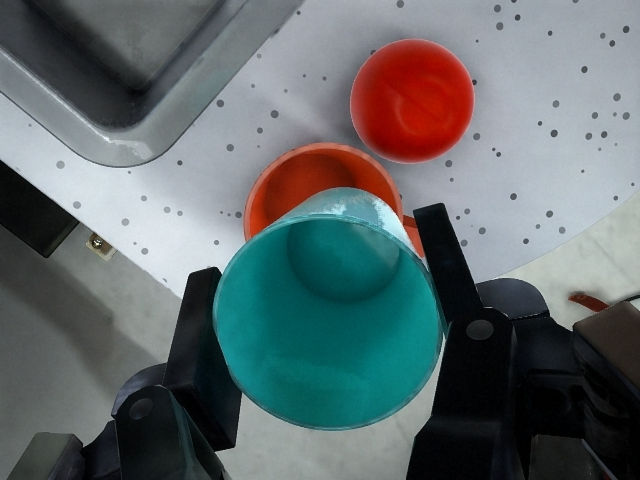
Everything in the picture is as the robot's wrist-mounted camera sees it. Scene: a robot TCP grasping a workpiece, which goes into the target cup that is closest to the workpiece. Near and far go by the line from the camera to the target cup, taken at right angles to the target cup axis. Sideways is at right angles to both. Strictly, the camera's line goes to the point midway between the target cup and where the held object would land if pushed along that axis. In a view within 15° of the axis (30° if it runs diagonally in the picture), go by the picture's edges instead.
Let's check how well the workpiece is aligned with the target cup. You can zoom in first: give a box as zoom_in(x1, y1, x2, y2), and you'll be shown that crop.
zoom_in(170, 120, 510, 460)
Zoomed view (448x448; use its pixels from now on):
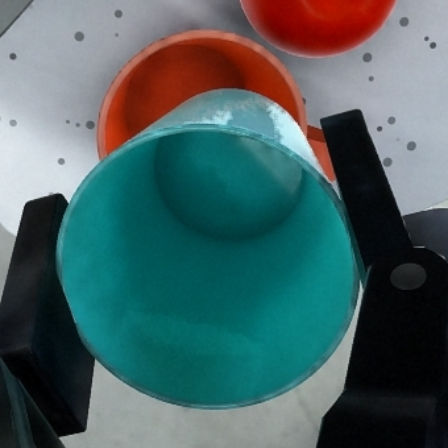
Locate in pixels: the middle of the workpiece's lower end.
(230,166)
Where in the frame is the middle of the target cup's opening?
(203,136)
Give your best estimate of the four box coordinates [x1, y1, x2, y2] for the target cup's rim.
[104, 38, 300, 229]
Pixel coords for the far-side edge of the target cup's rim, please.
(250,216)
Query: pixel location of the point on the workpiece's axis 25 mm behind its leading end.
(223,198)
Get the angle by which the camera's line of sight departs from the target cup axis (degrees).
17
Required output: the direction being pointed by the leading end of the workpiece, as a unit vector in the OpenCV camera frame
[0.09, -0.25, 0.96]
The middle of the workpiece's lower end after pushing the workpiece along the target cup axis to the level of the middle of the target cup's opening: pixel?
(206,127)
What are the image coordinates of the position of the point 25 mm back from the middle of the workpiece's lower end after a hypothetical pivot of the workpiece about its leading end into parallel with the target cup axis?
(251,201)
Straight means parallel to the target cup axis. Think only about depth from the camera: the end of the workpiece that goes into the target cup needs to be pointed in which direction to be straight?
Toward the camera
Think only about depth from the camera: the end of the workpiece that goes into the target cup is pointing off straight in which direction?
Away from the camera
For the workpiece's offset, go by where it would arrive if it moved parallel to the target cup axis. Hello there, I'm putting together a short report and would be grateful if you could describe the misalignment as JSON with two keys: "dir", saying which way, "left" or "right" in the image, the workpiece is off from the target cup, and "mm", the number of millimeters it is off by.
{"dir": "right", "mm": 1.9}
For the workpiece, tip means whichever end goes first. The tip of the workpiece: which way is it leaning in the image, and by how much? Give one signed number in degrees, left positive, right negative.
-11°
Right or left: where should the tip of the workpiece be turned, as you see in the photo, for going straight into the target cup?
left
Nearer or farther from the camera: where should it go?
farther
